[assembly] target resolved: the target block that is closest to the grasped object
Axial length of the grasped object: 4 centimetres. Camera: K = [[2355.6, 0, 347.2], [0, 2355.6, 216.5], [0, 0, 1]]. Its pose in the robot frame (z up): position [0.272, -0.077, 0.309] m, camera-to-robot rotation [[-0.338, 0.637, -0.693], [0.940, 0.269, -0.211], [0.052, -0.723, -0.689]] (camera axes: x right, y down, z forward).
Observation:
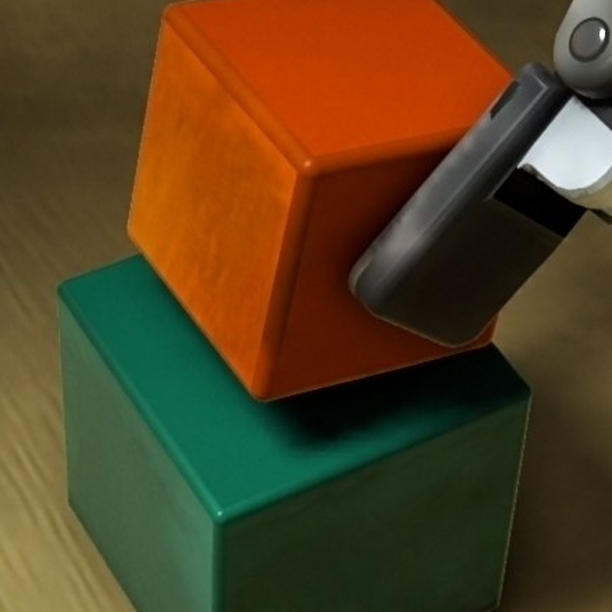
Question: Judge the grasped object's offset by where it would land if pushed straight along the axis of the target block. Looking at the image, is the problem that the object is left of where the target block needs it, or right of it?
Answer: It's right of it.
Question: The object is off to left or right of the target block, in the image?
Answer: Right
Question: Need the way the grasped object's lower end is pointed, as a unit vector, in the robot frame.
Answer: [0.17, -0.08, -0.98]
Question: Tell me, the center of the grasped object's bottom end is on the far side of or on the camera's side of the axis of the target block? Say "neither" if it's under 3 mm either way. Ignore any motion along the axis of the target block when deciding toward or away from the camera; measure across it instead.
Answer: neither
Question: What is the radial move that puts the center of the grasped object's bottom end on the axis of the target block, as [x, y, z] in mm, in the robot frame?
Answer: [2.6, -1.2, 0.0]
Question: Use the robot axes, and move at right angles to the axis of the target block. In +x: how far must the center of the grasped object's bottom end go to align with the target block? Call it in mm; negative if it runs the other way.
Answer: 2.6
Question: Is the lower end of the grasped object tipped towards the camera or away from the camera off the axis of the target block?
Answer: towards
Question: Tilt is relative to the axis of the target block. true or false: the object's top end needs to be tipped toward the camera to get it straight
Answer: true
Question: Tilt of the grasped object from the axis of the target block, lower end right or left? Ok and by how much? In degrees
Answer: 8 degrees left
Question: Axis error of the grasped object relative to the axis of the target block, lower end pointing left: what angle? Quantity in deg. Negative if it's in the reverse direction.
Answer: 8
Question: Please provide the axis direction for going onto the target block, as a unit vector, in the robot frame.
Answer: [0.00, 0.00, -1.00]
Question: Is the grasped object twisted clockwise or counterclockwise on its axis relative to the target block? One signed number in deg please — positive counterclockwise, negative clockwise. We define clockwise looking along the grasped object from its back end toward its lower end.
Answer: 0
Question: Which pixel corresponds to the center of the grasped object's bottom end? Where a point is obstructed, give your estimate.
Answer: (307, 292)
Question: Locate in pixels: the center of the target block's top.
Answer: (291, 333)
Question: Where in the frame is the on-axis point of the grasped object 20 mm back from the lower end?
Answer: (333, 178)
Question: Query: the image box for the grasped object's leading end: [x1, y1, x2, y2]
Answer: [121, 188, 495, 411]
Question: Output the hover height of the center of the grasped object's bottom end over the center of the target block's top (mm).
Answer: 6.4
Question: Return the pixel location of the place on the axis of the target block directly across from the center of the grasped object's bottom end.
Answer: (292, 302)
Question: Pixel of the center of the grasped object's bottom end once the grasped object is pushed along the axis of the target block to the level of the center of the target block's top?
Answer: (305, 323)
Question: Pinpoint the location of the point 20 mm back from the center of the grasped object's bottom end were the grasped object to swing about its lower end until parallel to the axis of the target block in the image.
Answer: (313, 188)
